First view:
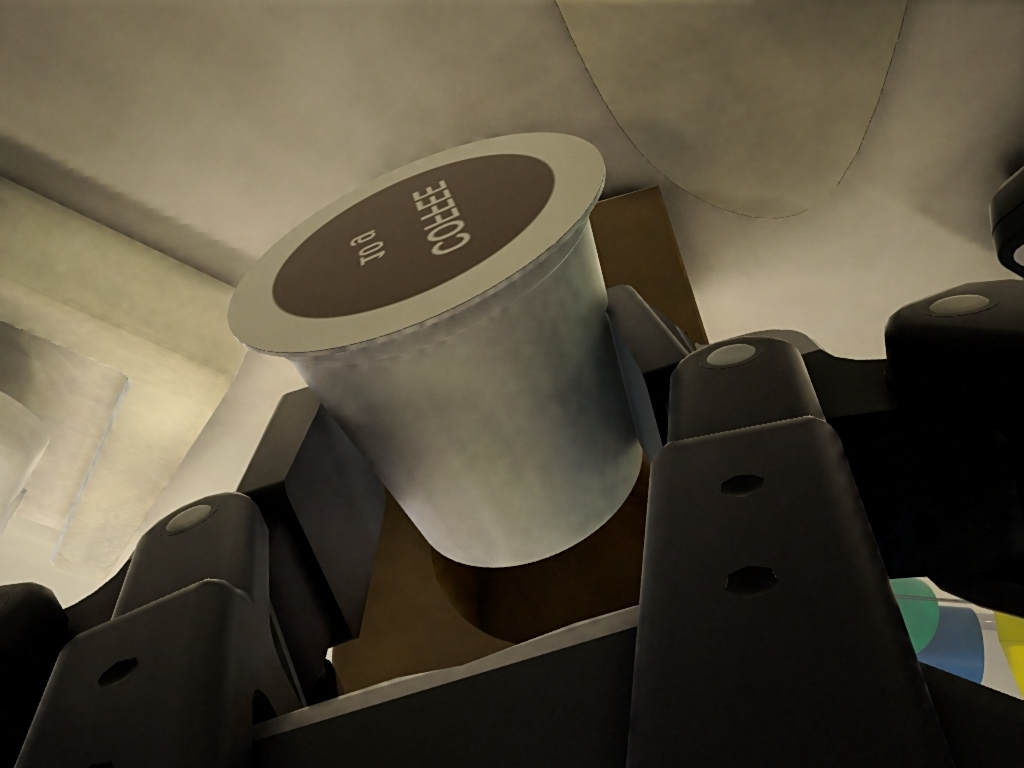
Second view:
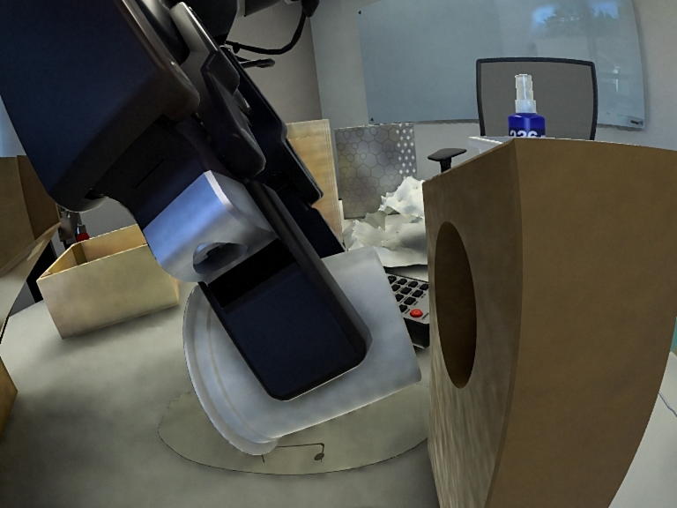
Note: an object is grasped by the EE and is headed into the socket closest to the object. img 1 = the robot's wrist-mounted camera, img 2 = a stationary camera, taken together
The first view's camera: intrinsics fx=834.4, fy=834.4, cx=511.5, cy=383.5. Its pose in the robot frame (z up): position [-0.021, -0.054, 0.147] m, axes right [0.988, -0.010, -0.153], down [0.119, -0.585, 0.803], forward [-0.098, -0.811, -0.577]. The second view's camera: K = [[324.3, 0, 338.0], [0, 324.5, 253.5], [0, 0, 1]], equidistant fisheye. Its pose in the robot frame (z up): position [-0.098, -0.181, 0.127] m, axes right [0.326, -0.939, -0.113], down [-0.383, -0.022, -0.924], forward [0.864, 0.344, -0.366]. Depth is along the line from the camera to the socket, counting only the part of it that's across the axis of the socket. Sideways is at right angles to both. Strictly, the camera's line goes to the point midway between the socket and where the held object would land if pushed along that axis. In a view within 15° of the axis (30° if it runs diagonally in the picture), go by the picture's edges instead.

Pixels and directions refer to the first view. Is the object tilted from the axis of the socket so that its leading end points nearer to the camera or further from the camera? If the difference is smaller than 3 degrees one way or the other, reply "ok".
Nearer
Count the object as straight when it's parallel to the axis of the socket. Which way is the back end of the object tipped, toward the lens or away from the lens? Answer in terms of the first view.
Away from the lens
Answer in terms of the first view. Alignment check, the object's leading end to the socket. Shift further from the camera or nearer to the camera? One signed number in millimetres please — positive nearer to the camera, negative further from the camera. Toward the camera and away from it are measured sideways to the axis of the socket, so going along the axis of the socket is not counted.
0.4
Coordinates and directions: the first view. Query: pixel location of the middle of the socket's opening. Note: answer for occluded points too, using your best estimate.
(550, 520)
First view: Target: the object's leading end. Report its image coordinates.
(528, 476)
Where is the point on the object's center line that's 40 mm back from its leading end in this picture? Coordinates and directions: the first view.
(425, 258)
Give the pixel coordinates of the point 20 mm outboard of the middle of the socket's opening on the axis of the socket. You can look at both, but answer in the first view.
(518, 458)
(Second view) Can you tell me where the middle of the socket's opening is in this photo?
(450, 305)
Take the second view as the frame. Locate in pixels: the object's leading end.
(397, 311)
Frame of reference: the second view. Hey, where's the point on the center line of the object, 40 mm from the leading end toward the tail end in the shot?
(255, 360)
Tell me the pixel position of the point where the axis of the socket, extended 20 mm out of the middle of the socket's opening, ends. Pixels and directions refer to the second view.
(373, 312)
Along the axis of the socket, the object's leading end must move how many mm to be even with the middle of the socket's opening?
13.9 mm
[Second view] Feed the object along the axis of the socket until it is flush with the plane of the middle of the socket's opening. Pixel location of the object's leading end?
(451, 306)
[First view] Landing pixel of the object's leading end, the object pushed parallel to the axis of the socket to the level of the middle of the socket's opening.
(549, 518)
